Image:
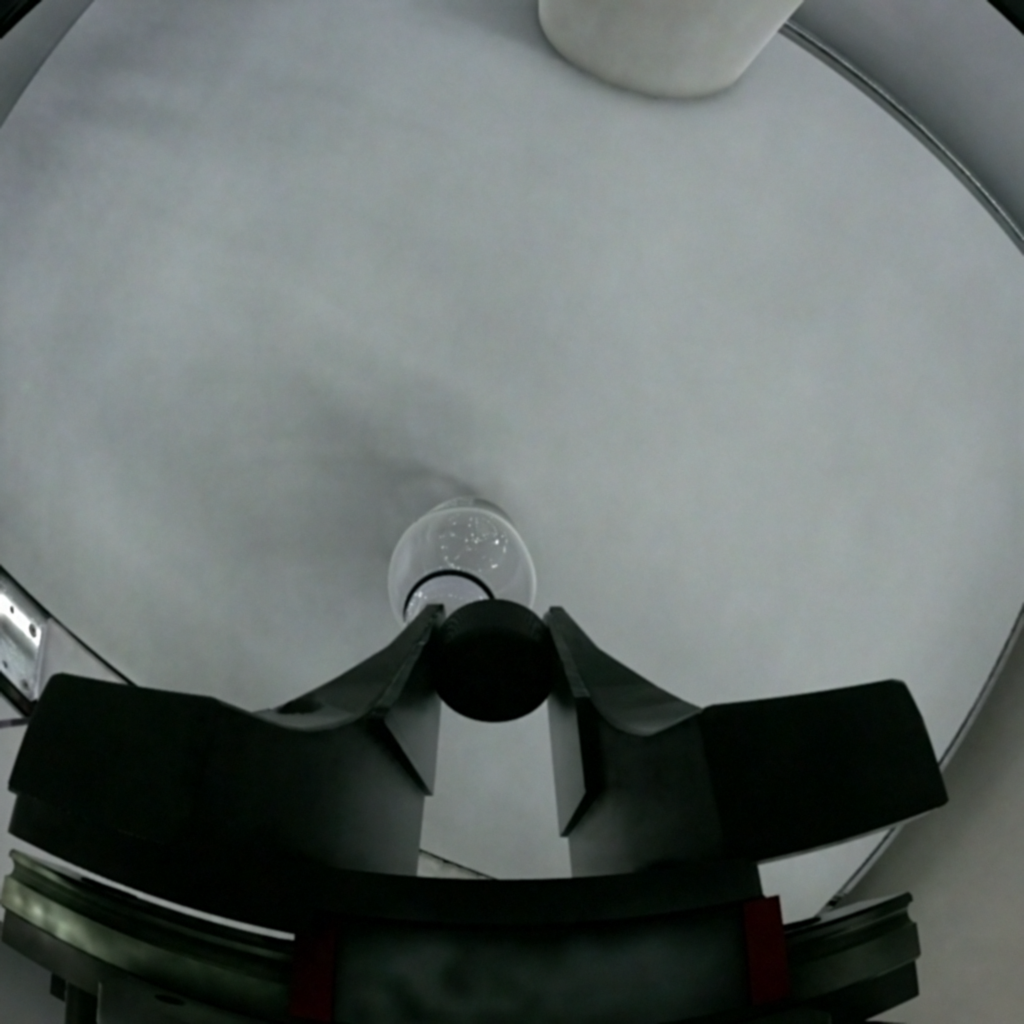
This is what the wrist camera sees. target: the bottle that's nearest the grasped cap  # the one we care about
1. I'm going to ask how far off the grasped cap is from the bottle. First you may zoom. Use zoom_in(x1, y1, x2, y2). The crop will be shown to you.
zoom_in(330, 430, 670, 770)
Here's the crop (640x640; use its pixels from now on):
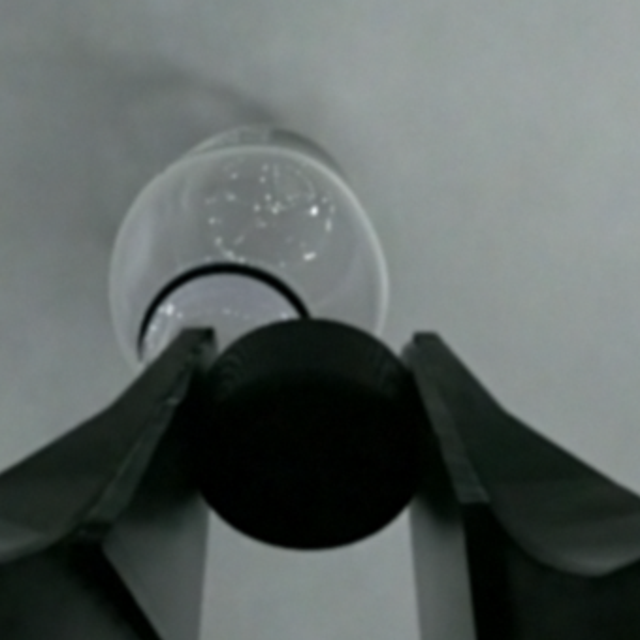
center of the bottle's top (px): [220, 380]
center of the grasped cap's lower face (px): [308, 409]
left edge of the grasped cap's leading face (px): [200, 394]
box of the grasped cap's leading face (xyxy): [200, 316, 416, 491]
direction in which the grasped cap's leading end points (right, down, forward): [-0.01, -0.36, 0.93]
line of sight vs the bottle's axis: 20 degrees
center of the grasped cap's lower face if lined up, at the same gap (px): [209, 419]
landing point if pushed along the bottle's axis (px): [309, 370]
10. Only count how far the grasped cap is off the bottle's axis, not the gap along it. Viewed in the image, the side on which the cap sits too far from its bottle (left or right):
Right
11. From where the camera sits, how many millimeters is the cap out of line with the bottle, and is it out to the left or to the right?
13.4 mm, to the right
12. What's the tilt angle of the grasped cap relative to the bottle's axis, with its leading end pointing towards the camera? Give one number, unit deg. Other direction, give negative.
14
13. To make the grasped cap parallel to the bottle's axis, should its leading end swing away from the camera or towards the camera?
away
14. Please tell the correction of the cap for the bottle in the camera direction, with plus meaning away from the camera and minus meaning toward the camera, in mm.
+3.8 mm
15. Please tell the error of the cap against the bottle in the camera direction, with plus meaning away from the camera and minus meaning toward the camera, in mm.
-3.8 mm
